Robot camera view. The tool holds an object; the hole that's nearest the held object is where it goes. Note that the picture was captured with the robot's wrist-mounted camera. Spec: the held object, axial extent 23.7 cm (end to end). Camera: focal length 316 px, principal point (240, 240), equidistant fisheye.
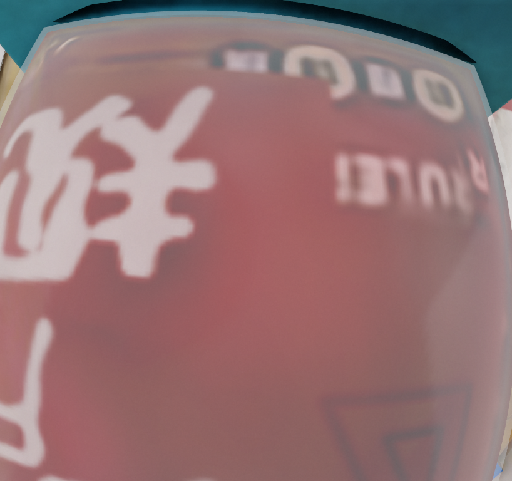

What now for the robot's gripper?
Swing the object's rear end 3° farther from the camera, pivoting on its leading end. Shift the object 1.6 mm right. Then push it straight in.
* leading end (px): (264, 12)
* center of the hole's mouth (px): (274, 9)
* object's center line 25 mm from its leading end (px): (259, 130)
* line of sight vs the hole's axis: 38°
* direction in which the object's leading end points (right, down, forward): [0.07, -0.97, 0.22]
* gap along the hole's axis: 1.6 mm
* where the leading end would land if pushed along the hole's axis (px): (264, 7)
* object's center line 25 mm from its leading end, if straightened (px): (257, 135)
